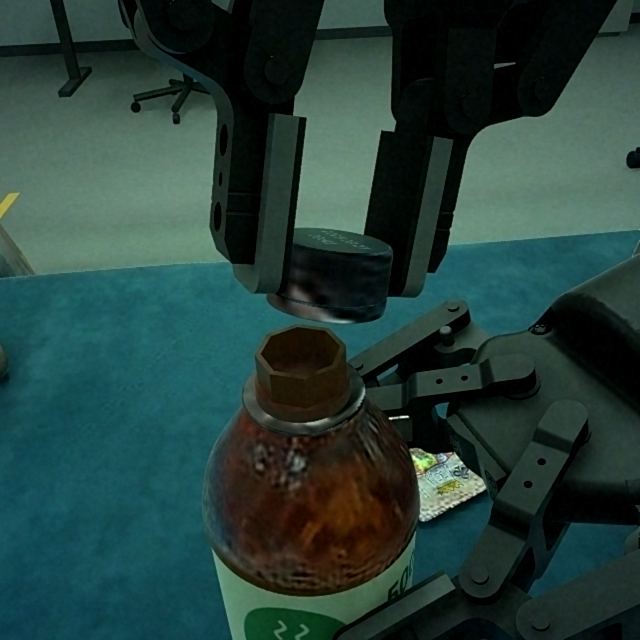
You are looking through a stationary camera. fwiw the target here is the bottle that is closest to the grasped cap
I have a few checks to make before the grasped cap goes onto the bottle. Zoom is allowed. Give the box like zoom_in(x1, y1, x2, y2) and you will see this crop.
zoom_in(210, 190, 430, 410)
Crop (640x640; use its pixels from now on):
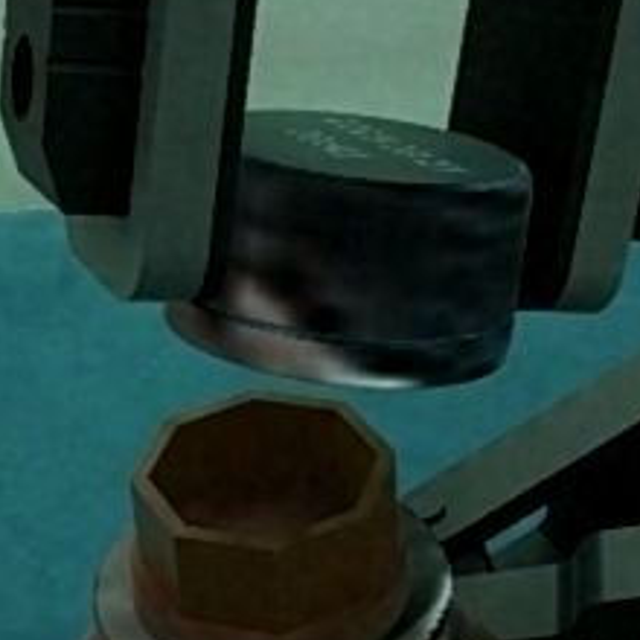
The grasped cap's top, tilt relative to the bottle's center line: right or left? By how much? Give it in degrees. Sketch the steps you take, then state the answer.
Leading end at [335, 331]
10 mm back along its center line: [350, 212]
If it were straight, that would be at [332, 224]
The difference has a component of 19.9 px right
At about 12.56 px/mm, that's 19.9 / 12.56 = 1.6 mm
Its top leans asin(1.6 / 10) = 9° that way, so its leading end points left
Answer: 9 degrees right
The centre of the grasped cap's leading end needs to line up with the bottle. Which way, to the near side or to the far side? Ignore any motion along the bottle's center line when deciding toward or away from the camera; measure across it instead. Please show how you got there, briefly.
Leading end at [335, 331], bottle at [262, 464]
Gap along the axis ≈ 14.9 mm
Pushed straight on, it lands at [340, 474]
Its miss has a component of 14.3 px to the near side
Scale that way ≈ 6.99 px/mm
Offset = 14.3 / 6.99 = 2.0 mm
Answer: Far side
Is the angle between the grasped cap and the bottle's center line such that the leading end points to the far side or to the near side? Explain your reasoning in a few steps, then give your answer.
If it were straight, the grasped cap would be seen about 57° from end-on
It's seen about 73° from end-on
Its top leans 73 - 57 = 16° to the far side, so its leading end points to the near side
Answer: Near side
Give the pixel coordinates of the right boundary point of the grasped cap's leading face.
[507, 349]
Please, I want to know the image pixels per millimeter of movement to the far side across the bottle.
6.9
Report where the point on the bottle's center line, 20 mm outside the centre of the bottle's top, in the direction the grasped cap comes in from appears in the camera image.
[250, 268]
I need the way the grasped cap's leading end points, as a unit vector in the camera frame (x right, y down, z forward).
[-0.12, 0.94, 0.32]
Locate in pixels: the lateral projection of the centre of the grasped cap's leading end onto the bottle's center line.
[253, 321]
